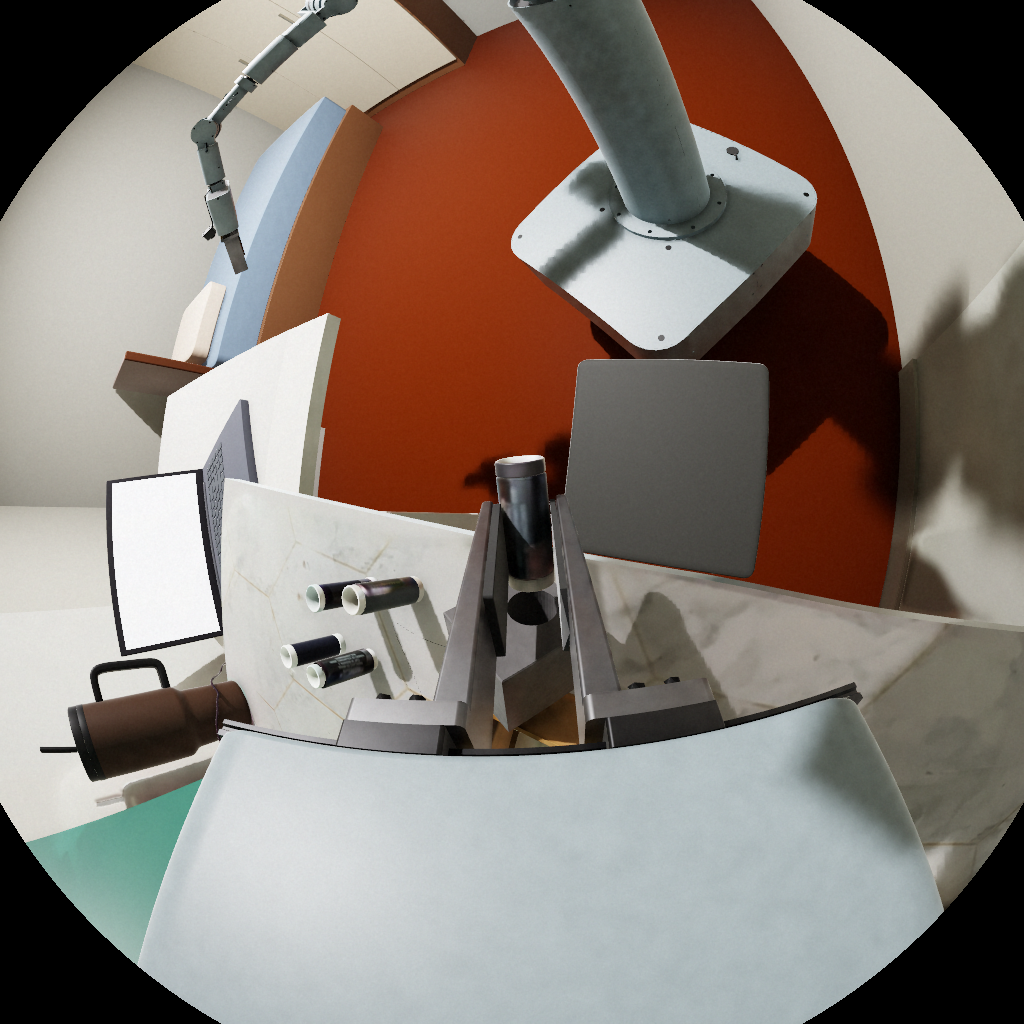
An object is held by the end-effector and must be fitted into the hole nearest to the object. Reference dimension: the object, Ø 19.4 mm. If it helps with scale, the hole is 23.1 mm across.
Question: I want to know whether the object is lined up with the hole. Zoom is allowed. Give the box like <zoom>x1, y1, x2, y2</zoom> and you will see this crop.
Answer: <zoom>410, 420, 680, 690</zoom>
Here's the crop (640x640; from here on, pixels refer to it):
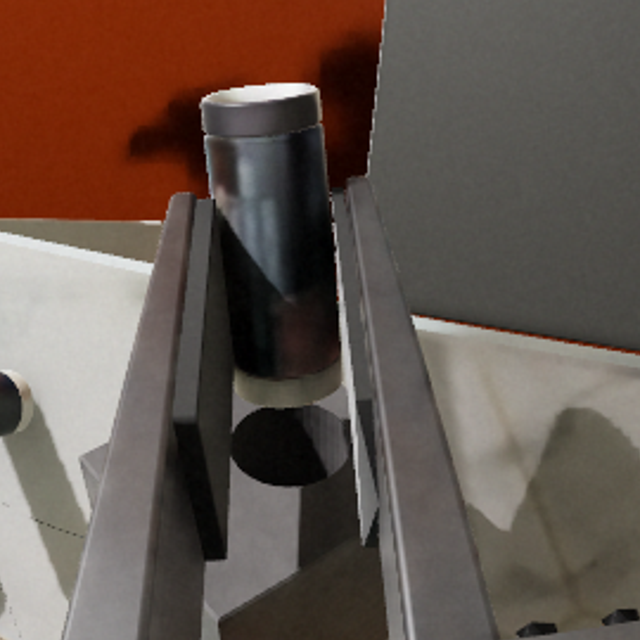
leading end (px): (289, 384)
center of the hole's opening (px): (290, 442)
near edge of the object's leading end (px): (288, 409)
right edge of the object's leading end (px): (343, 379)
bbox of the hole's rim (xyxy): [229, 401, 351, 487]
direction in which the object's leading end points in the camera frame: [0.11, 0.96, 0.27]
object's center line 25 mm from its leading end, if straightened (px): (284, 267)
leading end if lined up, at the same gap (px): (288, 374)
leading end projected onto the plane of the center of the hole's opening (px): (291, 452)

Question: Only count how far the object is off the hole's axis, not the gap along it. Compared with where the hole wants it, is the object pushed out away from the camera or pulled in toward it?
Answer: Pulled in

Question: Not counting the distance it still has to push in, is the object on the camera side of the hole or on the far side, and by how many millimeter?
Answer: On the camera side, 2.7 mm.

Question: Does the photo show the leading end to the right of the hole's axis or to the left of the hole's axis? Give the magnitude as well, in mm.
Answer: 0.1 mm right

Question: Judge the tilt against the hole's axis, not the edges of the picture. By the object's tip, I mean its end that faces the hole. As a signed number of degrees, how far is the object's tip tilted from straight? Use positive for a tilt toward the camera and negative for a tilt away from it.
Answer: +16°

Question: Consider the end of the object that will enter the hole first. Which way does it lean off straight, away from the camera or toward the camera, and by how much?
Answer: Toward the camera, 16°

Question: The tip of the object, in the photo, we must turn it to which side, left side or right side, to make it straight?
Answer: left

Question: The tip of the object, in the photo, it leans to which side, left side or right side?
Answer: right
